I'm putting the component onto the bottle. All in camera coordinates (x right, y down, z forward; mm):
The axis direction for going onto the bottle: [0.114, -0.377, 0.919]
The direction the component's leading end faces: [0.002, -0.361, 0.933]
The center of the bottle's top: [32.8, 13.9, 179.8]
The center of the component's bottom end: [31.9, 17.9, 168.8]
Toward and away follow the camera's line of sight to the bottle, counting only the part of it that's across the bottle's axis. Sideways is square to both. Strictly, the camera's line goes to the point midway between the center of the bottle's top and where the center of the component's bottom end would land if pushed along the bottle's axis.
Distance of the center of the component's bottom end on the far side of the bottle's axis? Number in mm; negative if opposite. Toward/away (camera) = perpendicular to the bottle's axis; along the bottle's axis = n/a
-0.4
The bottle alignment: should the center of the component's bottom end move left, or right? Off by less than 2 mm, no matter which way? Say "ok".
ok
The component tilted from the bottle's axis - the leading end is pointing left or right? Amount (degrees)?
7° left
